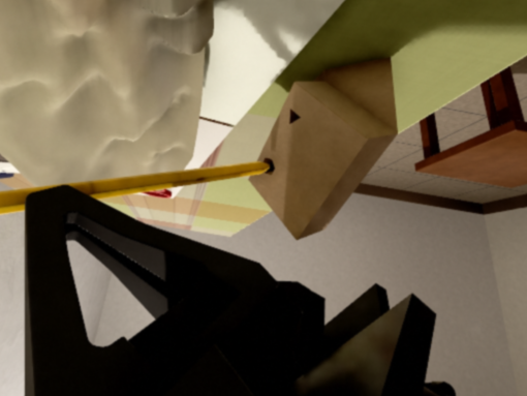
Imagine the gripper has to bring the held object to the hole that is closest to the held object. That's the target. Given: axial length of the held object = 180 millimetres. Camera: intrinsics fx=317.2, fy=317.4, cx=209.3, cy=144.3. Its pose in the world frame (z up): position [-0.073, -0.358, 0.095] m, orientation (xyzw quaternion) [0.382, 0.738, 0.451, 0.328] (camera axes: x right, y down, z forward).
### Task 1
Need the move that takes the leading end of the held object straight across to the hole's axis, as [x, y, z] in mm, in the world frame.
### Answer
[2.0, -0.1, -0.1]

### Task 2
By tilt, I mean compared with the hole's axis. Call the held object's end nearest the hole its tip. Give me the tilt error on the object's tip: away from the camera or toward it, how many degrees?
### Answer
Away from the camera, 8°

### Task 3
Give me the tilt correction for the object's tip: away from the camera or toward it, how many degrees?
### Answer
Toward the camera, 8°

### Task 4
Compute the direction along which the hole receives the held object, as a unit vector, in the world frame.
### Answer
[0.00, 0.91, -0.42]

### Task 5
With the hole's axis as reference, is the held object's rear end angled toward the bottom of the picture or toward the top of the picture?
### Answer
up

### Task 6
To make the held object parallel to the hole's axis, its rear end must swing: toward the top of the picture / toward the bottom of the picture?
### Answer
down

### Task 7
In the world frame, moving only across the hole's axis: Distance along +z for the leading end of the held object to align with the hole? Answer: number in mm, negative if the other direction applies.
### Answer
-0.1
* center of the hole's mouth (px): (268, 166)
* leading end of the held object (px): (268, 166)
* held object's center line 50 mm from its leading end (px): (206, 174)
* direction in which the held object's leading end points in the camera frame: [0.76, -0.04, 0.65]
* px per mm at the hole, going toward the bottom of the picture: 1.6
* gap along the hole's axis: 1.9 mm
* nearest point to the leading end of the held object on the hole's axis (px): (266, 166)
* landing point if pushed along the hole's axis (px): (270, 165)
